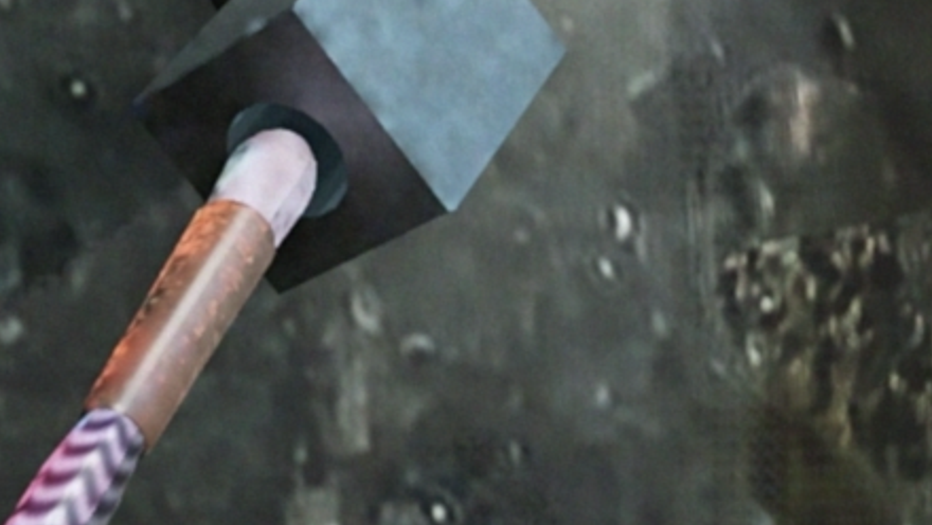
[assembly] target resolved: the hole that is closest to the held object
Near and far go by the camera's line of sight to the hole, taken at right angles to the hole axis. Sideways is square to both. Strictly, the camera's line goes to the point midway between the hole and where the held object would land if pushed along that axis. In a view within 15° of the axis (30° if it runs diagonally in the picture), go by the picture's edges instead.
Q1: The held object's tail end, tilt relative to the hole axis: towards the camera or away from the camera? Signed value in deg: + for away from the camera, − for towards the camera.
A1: 1
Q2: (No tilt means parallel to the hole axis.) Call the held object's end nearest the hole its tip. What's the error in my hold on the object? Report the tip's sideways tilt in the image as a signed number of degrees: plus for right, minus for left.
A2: -6°
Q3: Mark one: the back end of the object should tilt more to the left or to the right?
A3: left
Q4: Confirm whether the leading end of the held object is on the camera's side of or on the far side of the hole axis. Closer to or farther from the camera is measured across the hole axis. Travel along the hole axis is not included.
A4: Camera's side
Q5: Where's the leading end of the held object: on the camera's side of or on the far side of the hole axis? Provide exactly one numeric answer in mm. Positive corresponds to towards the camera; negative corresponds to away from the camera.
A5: 3.1
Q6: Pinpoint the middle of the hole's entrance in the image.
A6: (286, 160)
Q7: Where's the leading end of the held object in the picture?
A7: (291, 144)
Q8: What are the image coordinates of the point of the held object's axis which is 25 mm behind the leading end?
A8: (202, 289)
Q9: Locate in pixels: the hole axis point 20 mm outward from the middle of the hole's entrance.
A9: (204, 261)
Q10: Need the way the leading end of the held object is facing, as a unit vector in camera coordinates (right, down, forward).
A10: [0.39, -0.60, 0.70]
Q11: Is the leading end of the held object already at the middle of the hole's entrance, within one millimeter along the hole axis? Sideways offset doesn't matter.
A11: Yes
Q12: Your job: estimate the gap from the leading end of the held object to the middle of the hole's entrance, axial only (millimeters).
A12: 0.8
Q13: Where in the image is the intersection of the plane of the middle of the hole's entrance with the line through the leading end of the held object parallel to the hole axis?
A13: (294, 140)
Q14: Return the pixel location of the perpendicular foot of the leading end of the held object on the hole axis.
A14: (283, 164)
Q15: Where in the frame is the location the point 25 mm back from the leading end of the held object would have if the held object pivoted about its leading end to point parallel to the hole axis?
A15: (185, 271)
